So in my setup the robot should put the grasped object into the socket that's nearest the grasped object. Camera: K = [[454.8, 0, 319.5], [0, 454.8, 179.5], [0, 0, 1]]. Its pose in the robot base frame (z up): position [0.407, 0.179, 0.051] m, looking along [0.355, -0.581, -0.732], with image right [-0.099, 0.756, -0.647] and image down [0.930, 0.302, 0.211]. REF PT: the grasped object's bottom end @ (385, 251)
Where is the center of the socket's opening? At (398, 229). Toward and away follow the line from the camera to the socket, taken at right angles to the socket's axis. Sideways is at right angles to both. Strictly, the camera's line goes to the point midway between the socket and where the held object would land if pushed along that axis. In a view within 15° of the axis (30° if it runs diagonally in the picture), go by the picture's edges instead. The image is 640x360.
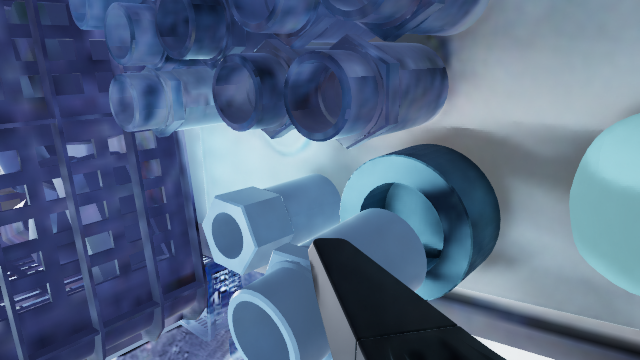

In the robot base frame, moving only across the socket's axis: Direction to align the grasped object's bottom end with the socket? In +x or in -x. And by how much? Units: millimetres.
3.1 mm -x
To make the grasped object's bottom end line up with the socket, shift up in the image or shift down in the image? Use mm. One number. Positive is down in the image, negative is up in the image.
-4.3
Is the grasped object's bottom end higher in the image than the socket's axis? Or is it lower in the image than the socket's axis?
lower
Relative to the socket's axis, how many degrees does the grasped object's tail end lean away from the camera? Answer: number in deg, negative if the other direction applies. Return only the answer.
3
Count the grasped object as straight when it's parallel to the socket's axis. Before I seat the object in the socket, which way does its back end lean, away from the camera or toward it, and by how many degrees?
Away from the camera, by 3 degrees.
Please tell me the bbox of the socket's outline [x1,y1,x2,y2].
[359, 182, 443, 275]
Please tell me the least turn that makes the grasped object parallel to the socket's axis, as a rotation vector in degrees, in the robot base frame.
[0, -4, 0]
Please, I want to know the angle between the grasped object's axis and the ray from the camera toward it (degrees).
42
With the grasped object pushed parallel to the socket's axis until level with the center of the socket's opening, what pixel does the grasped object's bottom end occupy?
(404, 240)
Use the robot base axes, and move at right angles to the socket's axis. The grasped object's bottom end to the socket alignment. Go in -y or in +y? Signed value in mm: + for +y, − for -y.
-3.0
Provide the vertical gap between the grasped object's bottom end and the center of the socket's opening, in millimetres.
12.0
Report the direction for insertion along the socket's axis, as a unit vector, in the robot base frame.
[0.00, 0.00, -1.00]
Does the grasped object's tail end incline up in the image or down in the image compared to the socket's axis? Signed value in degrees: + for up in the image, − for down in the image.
-3
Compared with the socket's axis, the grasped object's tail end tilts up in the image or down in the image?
down
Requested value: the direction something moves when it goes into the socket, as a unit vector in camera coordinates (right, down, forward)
[0.65, -0.21, 0.73]
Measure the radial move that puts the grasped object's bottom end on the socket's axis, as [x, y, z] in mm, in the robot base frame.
[-3.1, -3.0, 0.0]
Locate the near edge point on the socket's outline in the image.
(434, 208)
